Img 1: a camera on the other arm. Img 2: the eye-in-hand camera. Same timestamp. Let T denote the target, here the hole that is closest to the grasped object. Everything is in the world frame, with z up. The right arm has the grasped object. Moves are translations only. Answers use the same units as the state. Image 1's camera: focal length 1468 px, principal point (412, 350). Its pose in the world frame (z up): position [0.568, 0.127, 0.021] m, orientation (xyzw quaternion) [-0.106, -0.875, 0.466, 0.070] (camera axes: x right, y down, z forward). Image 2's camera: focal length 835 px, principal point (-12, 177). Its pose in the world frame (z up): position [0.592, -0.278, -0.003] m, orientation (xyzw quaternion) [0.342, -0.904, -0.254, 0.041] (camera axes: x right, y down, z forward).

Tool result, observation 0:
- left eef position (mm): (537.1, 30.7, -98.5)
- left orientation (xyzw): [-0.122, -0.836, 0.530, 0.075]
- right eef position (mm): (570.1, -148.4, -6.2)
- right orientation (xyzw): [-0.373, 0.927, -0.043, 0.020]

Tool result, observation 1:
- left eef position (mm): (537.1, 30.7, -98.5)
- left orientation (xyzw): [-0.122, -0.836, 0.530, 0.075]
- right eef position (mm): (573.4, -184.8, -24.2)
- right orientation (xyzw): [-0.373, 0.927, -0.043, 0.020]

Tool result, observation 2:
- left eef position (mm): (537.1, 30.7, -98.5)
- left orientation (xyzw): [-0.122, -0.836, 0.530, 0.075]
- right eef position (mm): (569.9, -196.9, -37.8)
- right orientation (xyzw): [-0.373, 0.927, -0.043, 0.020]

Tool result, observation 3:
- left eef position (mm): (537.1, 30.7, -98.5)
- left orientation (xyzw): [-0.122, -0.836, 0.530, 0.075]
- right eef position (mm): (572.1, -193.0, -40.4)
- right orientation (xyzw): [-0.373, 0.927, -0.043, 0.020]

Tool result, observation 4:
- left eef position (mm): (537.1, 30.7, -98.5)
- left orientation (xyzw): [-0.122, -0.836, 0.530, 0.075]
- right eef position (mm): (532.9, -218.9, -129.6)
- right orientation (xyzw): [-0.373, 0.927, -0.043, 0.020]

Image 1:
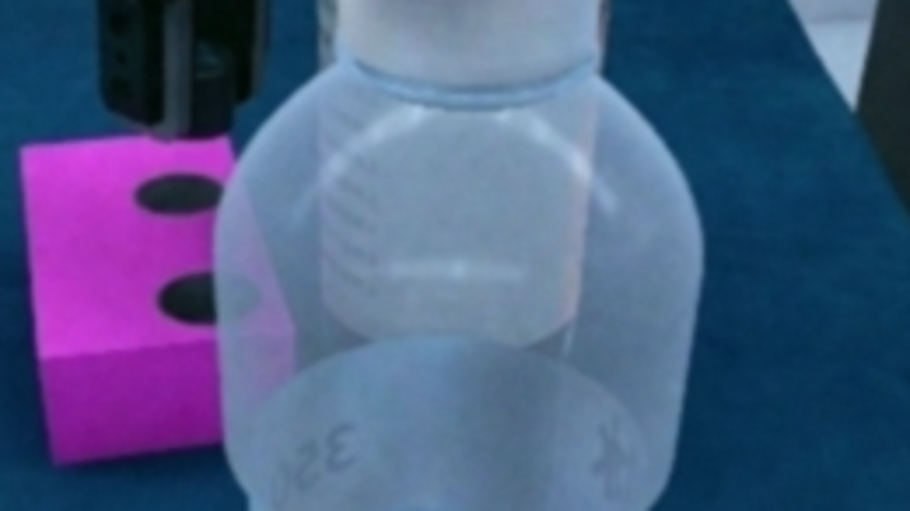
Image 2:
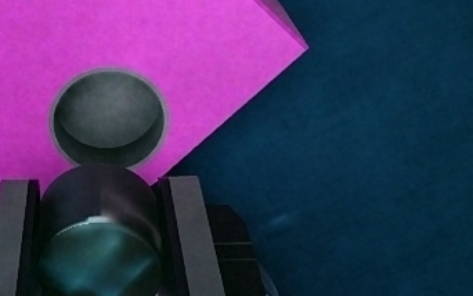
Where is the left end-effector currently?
(537.1, 30.7, -98.5)
